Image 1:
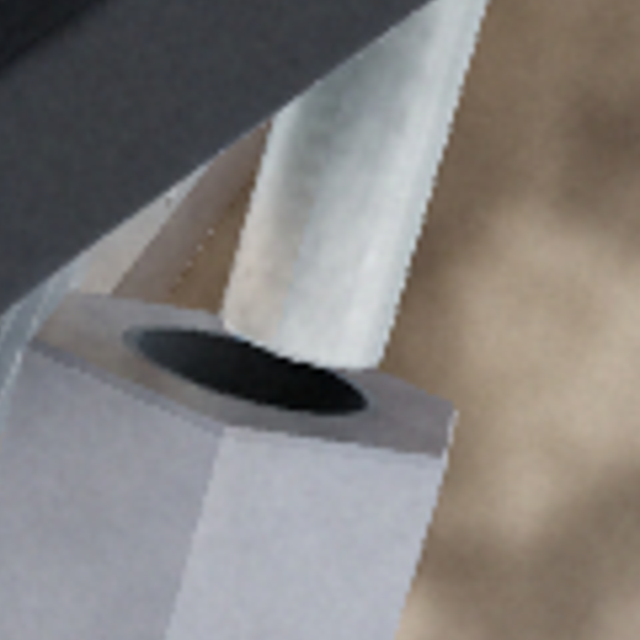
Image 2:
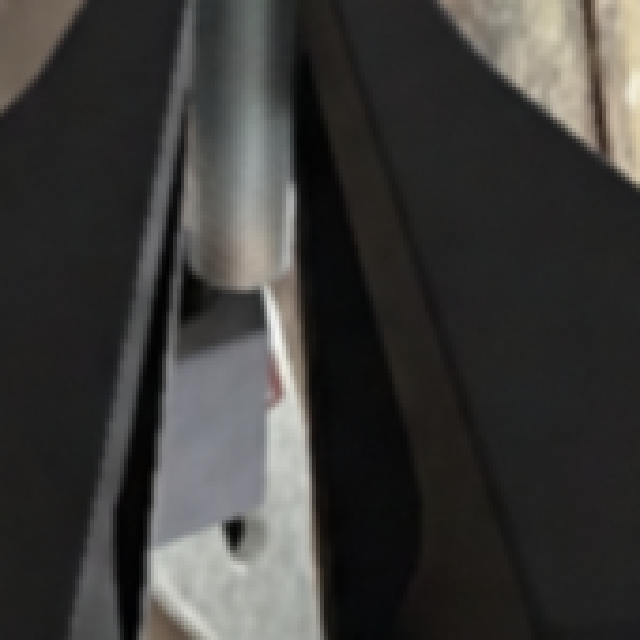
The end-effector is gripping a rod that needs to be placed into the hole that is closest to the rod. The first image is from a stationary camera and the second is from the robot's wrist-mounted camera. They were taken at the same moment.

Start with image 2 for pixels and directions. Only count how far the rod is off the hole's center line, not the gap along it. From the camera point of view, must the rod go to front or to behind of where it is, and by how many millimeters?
To behind, 2.0 mm
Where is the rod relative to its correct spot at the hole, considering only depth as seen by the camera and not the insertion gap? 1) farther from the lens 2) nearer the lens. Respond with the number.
2
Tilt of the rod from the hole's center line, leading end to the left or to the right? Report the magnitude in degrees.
1° left
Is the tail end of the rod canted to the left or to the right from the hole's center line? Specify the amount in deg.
1° right
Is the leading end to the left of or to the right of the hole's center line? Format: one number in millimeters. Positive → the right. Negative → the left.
8.6
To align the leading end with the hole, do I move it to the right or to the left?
Left
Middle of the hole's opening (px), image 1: [251, 371]
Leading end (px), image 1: [296, 351]
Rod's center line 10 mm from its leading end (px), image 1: [351, 159]
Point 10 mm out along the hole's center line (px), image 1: [302, 189]
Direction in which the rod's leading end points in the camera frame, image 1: [-0.29, 0.90, 0.32]
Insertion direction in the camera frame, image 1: [-0.28, 0.91, 0.30]
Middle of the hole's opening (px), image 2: [136, 286]
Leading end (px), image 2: [238, 268]
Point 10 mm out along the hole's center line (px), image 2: [135, 196]
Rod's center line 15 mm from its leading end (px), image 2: [244, 124]
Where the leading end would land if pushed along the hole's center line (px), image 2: [237, 300]
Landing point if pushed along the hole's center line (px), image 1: [276, 419]
